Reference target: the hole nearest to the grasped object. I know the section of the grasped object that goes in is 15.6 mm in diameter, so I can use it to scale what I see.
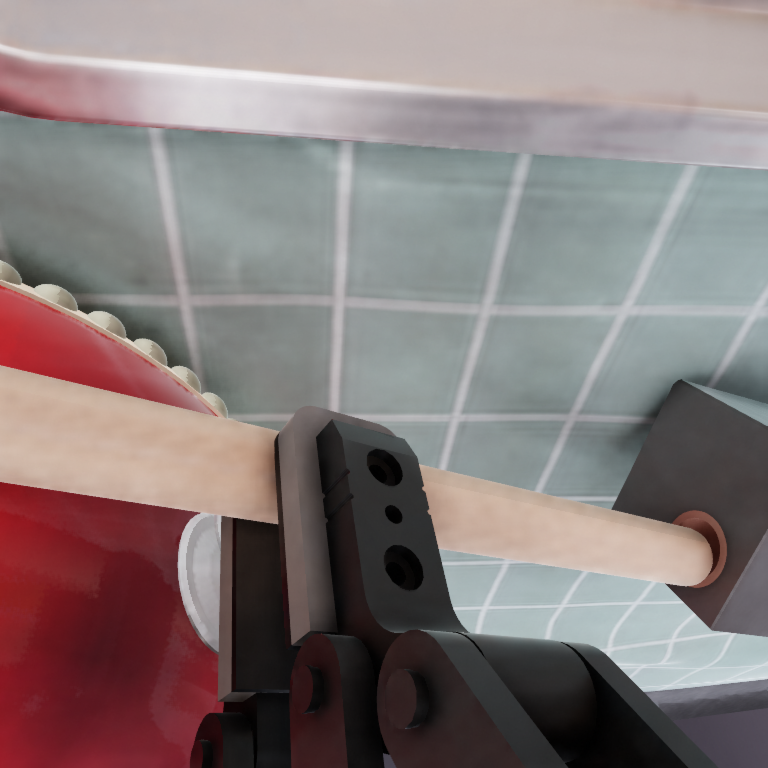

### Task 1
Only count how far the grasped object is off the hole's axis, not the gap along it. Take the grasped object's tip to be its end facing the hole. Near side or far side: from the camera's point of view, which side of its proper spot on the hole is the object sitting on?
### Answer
Near side
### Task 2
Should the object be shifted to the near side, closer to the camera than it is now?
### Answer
No
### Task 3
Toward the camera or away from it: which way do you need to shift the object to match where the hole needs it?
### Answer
Away
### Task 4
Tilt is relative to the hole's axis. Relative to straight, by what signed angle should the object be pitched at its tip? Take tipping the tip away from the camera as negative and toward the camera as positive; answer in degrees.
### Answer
+12°
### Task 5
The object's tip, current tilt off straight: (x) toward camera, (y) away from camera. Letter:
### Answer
y
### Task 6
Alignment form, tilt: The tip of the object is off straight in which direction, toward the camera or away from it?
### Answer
The tip is off straight by 12° away from the camera.
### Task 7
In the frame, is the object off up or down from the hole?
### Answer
down
